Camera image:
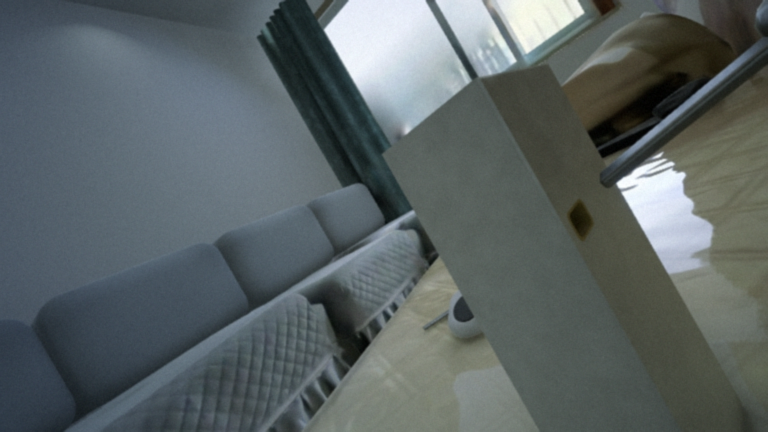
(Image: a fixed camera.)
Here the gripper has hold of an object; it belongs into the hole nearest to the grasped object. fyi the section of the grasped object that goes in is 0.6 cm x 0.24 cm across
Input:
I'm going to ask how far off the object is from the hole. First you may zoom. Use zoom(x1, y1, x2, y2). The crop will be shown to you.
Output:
zoom(418, 0, 768, 350)
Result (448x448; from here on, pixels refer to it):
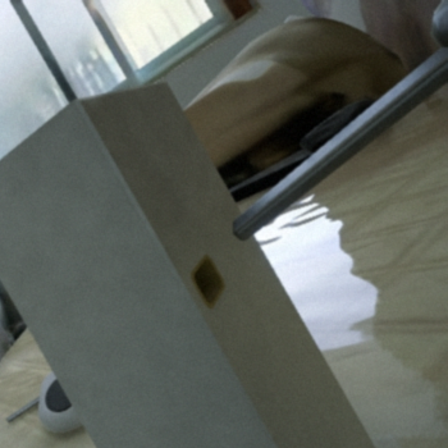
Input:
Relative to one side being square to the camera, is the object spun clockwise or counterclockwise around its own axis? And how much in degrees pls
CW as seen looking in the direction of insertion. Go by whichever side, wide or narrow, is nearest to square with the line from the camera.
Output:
15 degrees counterclockwise
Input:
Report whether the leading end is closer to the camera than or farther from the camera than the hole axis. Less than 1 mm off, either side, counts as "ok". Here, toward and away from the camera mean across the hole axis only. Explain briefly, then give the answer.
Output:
Leading end at (236, 233), hole at (208, 280)
Gap along the axis ≈ 5.3 mm
Pushed straight in, it lands at (203, 245)
Its miss has a component of 9.3 px farther from the camera
Scale that way ≈ 2.43 px/mm
Offset = 9.3 / 2.43 = 3.8 mm
Final answer: farther
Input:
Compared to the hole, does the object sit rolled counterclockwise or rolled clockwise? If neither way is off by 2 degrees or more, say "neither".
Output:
counterclockwise
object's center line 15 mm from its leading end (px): (330, 157)
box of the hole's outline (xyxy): [194, 259, 222, 303]
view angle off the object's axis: 78 degrees
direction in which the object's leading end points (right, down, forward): [-0.47, 0.64, 0.61]
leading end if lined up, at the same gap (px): (243, 269)
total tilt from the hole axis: 20 degrees
